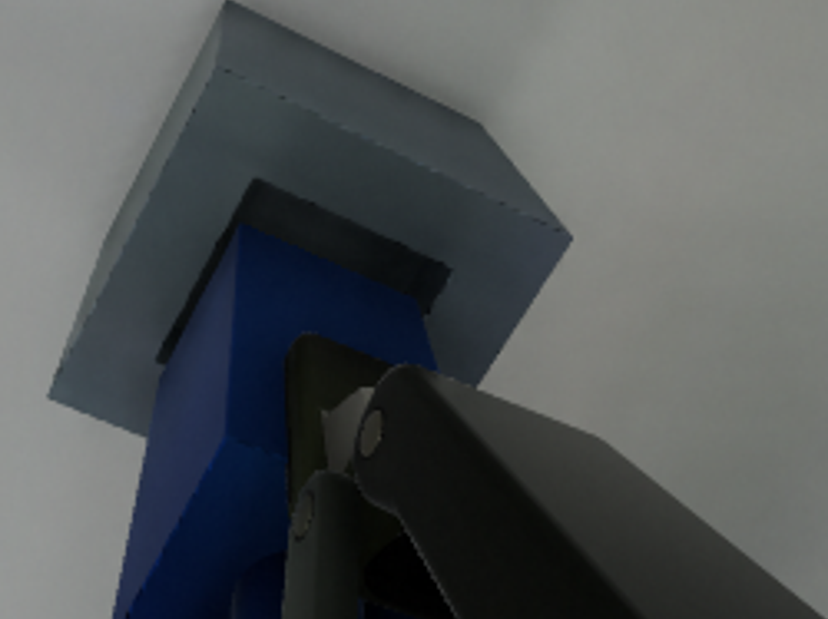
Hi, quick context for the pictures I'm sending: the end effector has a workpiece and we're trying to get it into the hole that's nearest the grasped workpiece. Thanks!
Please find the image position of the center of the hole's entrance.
[303, 316]

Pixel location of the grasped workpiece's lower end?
[286, 339]

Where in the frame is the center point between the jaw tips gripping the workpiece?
[288, 465]

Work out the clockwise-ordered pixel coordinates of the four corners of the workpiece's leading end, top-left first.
[240, 221], [417, 298], [328, 448], [158, 379]

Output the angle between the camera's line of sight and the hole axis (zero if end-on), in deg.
31°

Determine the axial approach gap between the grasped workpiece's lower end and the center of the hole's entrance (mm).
1 mm

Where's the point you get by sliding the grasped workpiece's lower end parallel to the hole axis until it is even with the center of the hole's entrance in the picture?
[286, 338]

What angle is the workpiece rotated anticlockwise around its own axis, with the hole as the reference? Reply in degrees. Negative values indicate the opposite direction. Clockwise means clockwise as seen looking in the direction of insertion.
1

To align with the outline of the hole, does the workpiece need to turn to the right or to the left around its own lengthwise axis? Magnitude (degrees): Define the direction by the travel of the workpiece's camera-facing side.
right, 1°

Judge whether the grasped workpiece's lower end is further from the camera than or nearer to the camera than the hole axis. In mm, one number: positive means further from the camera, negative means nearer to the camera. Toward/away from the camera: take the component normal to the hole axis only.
5

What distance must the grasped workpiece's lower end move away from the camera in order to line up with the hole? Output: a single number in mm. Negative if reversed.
-5
